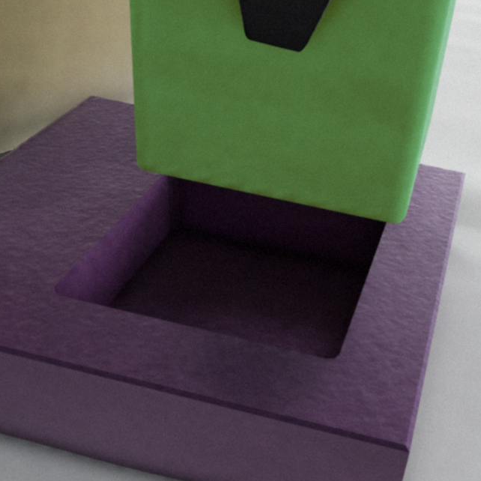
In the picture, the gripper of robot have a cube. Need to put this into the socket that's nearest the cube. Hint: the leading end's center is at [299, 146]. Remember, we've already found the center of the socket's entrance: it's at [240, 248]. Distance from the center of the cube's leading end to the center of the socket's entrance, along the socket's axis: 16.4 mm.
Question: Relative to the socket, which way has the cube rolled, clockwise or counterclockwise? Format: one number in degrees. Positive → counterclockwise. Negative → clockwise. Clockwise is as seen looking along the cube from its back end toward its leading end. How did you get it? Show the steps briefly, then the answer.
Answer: Across its leading end, its midline runs from [185, 122] to [417, 170]
Matched to the socket, that would run from [186, 121] to [416, 171]
So it's rolled about 2° counterclockwise
=> 2
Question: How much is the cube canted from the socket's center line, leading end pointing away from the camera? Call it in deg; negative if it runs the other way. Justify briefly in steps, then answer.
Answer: If it were straight, the cube would be seen about 65° from end-on
It's seen about 65° from end-on
Its back end leans 65 - 65 = 0°
=> 0
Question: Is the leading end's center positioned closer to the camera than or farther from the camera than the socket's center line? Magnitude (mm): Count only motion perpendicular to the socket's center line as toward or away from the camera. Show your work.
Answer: Leading end at [299, 146], socket at [240, 248]
Gap along the axis ≈ 16.4 mm
Pushed straight in, it lands at [294, 203]
Its miss has a component of 48.3 px farther from the camera
Scale that way ≈ 2.12 px/mm
Offset = 48.3 / 2.12 = 22.8 mm
=> 22.8 mm farther
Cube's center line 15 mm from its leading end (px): [305, 87]
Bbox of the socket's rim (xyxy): [48, 166, 389, 361]
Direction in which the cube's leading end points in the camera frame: [-0.14, 0.79, 0.59]
